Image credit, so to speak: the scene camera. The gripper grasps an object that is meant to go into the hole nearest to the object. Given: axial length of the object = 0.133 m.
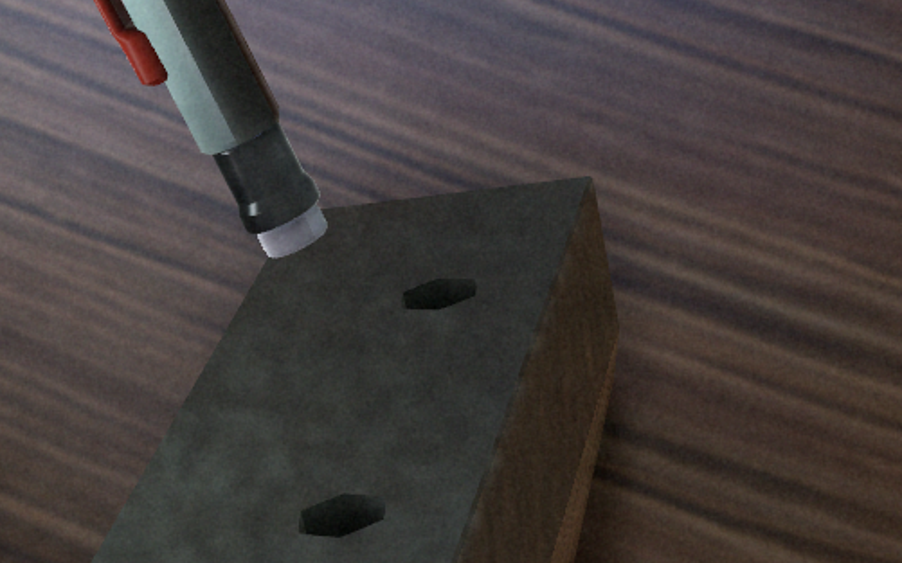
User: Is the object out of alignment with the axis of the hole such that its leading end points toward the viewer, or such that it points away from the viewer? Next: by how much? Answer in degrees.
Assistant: 8° toward

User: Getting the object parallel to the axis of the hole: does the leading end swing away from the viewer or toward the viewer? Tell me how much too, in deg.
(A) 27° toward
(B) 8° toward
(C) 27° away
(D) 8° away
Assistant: D

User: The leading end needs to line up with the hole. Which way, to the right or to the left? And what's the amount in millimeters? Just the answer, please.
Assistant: 1.8 mm left

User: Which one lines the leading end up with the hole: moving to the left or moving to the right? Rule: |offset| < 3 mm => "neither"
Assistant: neither

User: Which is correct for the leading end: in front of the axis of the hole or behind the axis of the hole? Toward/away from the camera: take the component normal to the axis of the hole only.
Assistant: behind

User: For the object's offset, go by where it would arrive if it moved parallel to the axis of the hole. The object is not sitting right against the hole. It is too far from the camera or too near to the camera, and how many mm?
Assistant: Too far from the camera, by 5.3 mm.

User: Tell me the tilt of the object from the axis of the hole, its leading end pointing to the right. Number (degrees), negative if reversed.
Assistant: 14

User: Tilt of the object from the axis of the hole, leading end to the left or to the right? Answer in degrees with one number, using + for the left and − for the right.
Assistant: -14

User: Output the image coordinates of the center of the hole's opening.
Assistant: x=342, y=515

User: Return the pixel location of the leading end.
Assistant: x=299, y=243

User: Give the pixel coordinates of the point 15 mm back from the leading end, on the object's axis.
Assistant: x=226, y=103

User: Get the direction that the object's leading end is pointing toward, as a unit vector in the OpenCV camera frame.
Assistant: [0.45, 0.84, 0.29]

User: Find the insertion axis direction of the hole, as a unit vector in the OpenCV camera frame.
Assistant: [0.21, 0.88, 0.43]

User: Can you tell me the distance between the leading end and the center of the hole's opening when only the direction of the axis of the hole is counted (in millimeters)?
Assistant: 26.2

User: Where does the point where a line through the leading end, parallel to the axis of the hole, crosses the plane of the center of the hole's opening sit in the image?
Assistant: x=354, y=488
